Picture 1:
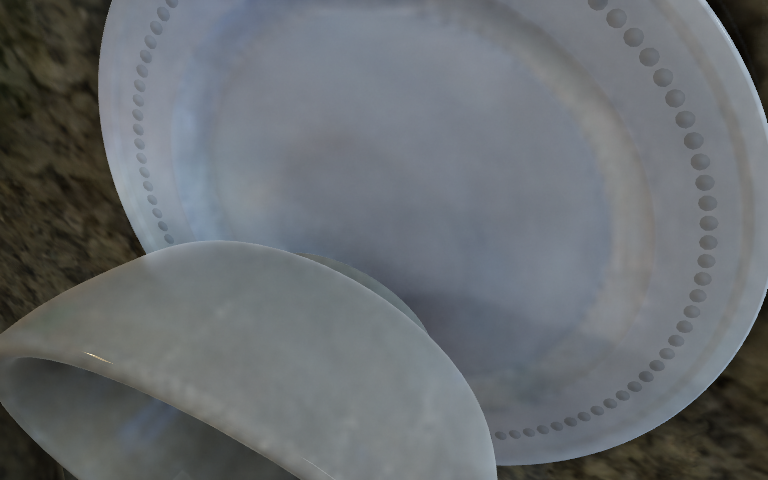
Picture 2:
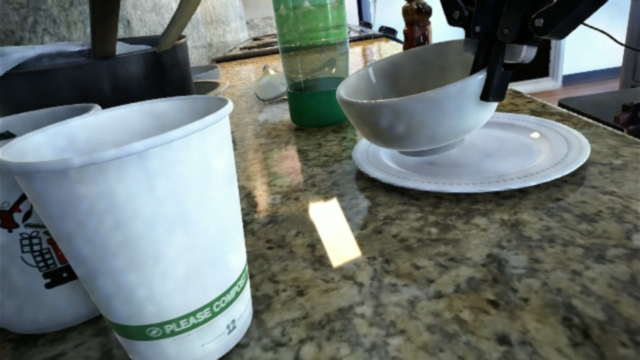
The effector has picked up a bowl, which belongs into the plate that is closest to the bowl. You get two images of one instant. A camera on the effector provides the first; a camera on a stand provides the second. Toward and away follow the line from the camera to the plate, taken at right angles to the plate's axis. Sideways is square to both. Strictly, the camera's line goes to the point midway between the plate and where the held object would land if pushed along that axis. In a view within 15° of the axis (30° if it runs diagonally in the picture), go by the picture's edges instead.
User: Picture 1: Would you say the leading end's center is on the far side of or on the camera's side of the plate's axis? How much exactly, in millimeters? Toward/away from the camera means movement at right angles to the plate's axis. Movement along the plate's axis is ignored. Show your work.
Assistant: Picture 1: leading end at [340, 326], plate at [395, 232]
Picture 2: leading end at [430, 139], plate at [466, 143]
Let g be the gap along the axis, d the offset away from picture 1's camera, and s the offset to the right in picture 1
s ≈ 1.7 mm
In picture 1 it looks 32.2 mm out along the axis: 0.64 g + 0.77 d - 0.01 s = 32.2
In picture 2 it looks 4.3 mm out along the axis: 0.94 g - 0.17 d - 0.3 s = 4.3
Solving: g = 11.0 mm, d = 32.7 mm
Final answer: far side, 32.7 mm
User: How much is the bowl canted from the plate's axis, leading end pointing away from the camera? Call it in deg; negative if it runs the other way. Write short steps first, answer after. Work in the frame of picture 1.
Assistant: Leading end at [340, 326]
50 mm back along its center line: [249, 477]
If it were straight, that would be at [251, 461]
The difference has a component of 16.6 px away from the camera
At about 1.95 px/mm, that's 16.6 / 1.95 = 8.5 mm
Its tail end leans asin(8.5 / 50) = 10° that way, so its leading end points towards the camera
Final answer: -10
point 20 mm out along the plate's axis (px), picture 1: [367, 274]
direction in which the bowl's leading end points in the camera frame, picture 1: [0.41, -0.66, 0.63]
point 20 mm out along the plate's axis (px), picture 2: [465, 121]
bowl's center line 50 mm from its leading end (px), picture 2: [419, 83]
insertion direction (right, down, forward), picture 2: [0.14, 0.91, 0.39]
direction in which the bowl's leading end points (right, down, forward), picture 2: [0.30, 0.85, 0.44]
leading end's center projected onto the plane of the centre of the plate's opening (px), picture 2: [431, 151]
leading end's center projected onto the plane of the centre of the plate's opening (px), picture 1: [355, 303]
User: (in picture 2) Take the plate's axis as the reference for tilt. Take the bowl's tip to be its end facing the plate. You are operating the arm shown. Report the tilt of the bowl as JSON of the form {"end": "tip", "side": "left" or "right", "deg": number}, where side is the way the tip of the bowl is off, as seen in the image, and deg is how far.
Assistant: {"end": "tip", "side": "right", "deg": 8}
